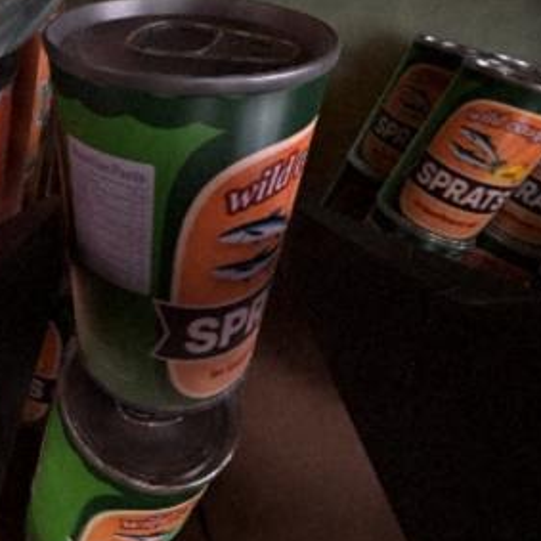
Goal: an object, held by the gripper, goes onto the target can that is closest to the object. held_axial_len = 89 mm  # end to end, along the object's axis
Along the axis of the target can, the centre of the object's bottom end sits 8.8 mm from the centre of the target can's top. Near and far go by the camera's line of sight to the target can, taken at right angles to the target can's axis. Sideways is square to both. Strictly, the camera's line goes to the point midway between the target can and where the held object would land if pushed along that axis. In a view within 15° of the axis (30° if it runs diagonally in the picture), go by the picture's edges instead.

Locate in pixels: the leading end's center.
[163, 324]
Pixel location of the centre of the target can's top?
[151, 380]
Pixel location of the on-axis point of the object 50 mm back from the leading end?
[173, 192]
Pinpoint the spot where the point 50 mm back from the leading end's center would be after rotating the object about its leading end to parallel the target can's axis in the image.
[218, 190]
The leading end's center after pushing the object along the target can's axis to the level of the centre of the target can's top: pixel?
[156, 342]
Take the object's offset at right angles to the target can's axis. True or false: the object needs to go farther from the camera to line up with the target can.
False
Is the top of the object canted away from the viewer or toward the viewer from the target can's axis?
Toward
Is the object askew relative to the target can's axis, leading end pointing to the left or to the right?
Right
